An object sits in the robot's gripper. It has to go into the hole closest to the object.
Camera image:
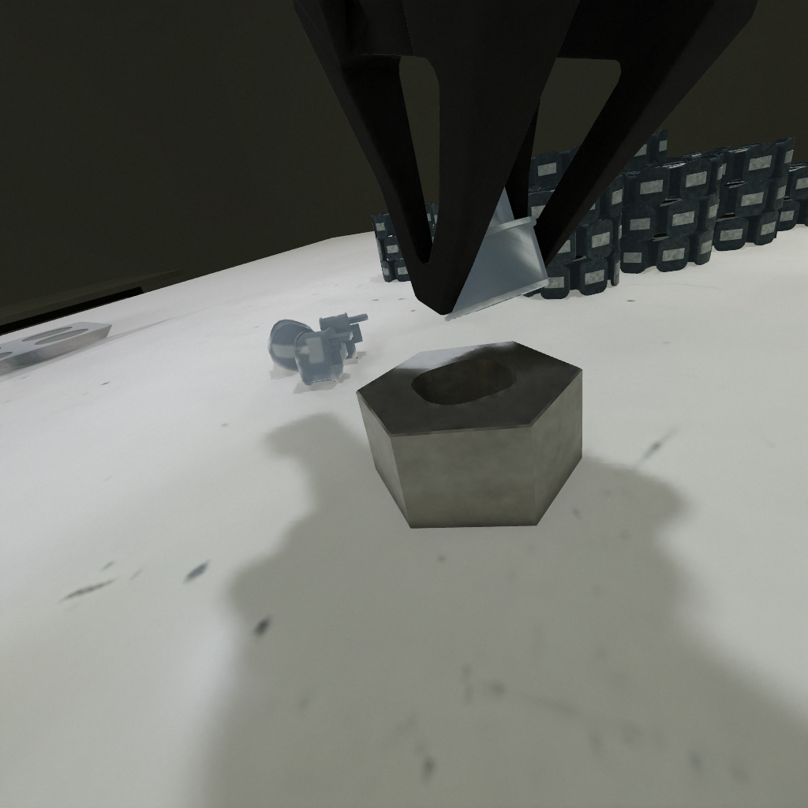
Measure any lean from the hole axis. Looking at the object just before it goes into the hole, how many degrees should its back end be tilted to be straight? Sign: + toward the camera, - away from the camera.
+16.1°

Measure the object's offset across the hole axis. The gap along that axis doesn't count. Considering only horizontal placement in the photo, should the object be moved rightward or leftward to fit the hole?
It should be moved leftward.

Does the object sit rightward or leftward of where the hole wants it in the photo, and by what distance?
Rightward, 13.8 mm

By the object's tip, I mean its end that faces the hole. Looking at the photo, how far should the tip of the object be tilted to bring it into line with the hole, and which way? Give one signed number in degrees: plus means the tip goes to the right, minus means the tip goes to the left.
-11.7°

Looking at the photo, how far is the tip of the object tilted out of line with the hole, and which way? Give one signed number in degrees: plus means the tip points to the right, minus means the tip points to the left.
11.7°

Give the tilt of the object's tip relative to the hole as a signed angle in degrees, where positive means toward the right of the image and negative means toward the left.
+11.7°

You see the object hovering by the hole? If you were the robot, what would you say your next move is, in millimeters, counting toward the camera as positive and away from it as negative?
-1.6 mm

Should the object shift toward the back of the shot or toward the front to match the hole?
Toward the back

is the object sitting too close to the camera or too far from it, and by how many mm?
too close to the camera, 1.6 mm
